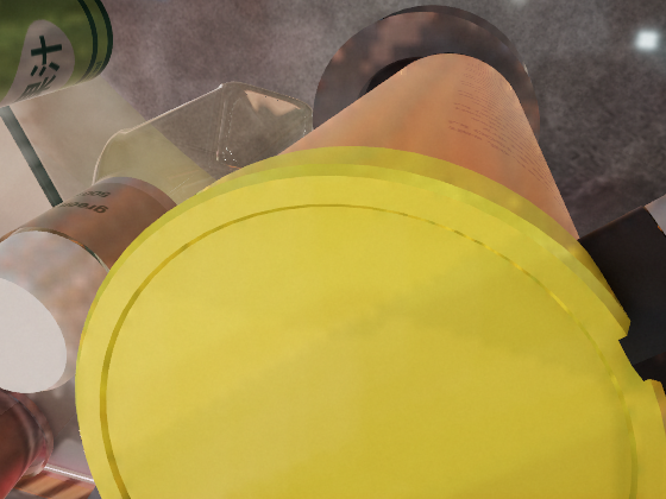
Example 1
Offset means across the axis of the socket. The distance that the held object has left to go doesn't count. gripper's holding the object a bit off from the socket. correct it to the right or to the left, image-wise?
to the left
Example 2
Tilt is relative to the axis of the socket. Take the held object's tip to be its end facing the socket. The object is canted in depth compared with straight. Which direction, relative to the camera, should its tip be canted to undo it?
Toward the camera
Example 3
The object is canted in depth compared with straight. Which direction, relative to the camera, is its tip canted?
Away from the camera
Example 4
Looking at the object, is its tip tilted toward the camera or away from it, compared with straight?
away
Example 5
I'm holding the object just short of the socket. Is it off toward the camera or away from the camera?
It's off toward the camera.
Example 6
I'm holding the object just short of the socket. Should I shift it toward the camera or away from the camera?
I should shift it away from the camera.
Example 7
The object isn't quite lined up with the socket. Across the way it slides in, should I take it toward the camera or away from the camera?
away
